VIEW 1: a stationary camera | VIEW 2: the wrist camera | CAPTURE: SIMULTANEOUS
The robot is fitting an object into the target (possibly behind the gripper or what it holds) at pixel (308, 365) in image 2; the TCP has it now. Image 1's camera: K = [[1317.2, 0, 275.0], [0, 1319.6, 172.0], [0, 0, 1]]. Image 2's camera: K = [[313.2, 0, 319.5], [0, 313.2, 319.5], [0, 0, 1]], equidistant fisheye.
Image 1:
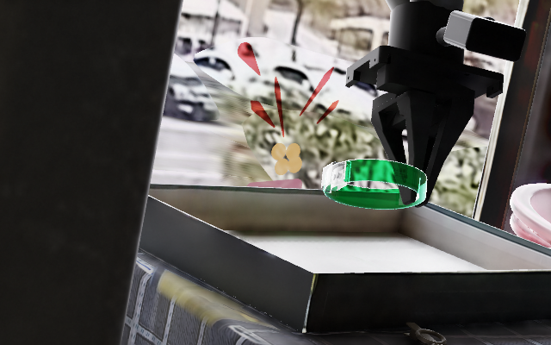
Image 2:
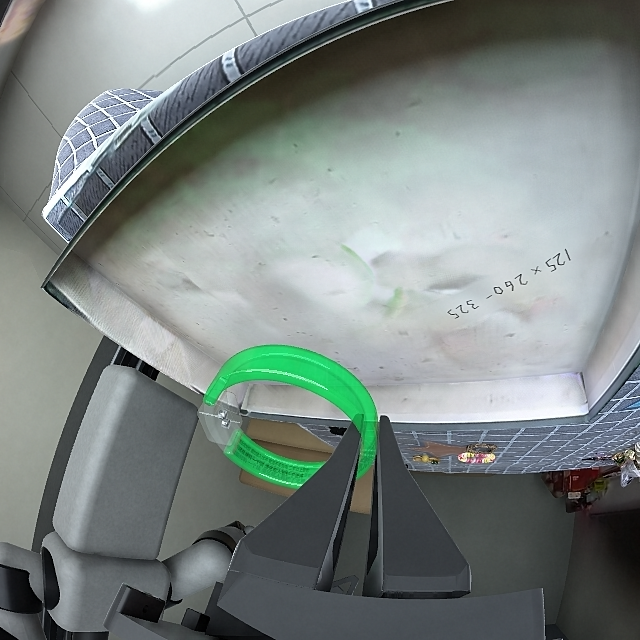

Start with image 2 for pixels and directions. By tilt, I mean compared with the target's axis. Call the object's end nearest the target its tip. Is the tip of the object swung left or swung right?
It's swung right.

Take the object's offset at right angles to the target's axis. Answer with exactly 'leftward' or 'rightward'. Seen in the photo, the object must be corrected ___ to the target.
rightward

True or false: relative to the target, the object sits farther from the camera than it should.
True

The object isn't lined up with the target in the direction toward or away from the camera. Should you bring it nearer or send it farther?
Nearer

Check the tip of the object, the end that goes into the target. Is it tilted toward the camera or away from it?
Away from it

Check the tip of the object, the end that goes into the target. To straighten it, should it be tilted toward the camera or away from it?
Toward the camera
